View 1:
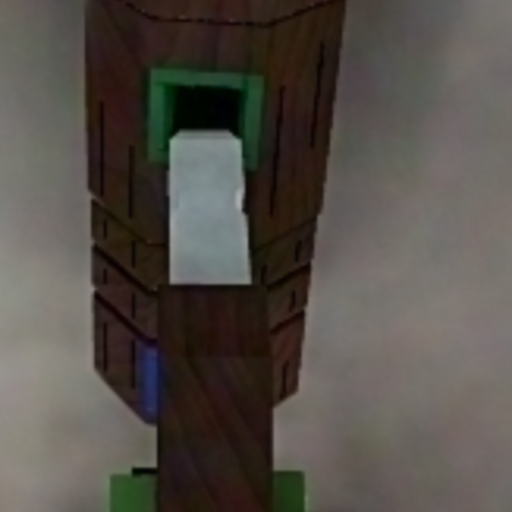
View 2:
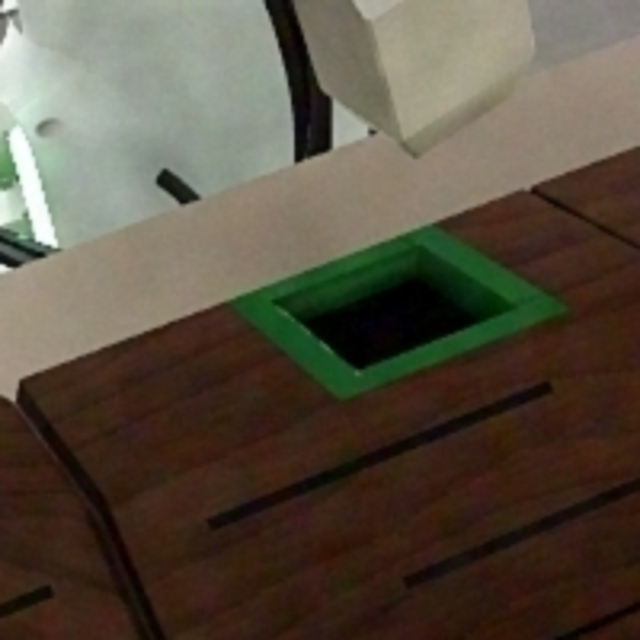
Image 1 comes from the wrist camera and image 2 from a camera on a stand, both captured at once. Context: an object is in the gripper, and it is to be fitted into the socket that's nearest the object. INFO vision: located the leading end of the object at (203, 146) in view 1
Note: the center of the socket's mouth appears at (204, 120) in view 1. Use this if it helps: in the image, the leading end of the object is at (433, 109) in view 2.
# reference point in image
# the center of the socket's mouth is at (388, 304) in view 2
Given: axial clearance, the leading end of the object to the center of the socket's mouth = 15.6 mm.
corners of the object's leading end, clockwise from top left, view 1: (174, 127), (233, 127), (231, 165), (174, 165)
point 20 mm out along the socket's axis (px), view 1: (197, 183)
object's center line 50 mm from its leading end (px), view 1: (213, 414)
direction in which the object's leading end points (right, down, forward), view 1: [0.05, -0.71, 0.71]
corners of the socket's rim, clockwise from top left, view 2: (277, 301), (417, 248), (508, 308), (356, 367)
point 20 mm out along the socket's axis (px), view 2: (373, 69)
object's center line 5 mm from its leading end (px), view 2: (419, 53)
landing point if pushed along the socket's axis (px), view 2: (440, 289)
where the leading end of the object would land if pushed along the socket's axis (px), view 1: (208, 99)

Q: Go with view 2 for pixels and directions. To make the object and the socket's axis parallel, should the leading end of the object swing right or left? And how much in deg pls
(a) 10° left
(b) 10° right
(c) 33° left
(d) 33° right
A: a

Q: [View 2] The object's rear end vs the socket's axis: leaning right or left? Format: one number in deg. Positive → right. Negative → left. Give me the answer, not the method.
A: -10

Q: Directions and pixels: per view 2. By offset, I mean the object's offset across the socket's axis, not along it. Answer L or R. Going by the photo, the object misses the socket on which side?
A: R

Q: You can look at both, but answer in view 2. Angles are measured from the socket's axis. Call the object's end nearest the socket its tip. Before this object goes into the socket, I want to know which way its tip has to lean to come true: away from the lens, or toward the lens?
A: Toward the lens

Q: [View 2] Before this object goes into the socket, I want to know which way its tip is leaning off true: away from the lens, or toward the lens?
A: Away from the lens

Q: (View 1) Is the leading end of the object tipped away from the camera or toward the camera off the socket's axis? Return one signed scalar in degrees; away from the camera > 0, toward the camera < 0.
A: -14

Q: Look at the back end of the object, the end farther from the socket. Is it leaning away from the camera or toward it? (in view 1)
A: Away
